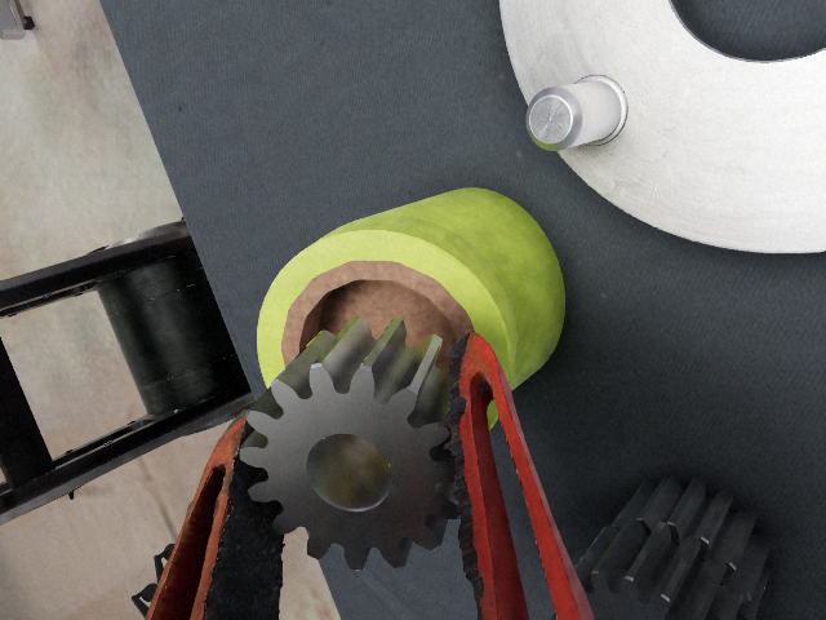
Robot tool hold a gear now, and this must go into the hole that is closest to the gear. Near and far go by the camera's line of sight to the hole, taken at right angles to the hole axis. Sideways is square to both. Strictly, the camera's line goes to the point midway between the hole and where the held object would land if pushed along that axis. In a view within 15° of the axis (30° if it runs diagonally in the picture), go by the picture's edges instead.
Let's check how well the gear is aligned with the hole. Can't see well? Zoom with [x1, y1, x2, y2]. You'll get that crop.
[120, 130, 550, 560]
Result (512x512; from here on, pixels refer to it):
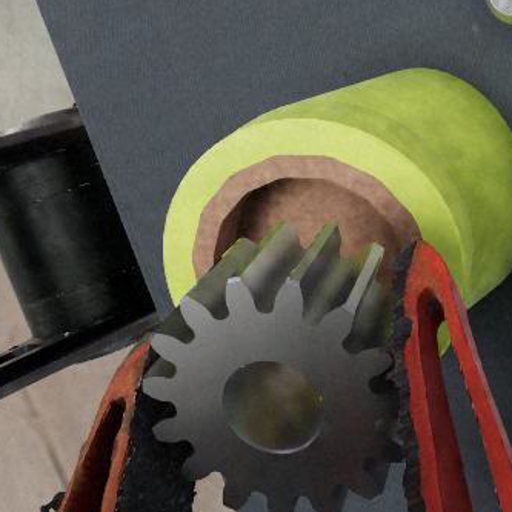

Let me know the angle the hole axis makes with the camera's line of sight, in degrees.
27°

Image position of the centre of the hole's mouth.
(308, 273)

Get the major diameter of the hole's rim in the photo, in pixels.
200 px

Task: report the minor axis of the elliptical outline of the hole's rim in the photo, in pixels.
178 px

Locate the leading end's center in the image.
(313, 331)

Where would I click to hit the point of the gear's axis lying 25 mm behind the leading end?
(272, 407)

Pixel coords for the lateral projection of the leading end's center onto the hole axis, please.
(266, 337)

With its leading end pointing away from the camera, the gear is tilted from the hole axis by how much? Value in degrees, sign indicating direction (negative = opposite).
0

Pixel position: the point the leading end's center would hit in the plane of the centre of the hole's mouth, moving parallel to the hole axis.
(349, 267)

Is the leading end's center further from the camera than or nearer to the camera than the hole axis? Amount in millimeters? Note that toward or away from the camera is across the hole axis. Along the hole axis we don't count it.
nearer, 6 mm

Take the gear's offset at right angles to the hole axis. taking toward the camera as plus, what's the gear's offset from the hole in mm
+6 mm

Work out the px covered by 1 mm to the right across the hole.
4.6

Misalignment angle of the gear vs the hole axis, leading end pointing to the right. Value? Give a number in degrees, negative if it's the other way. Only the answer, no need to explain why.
0
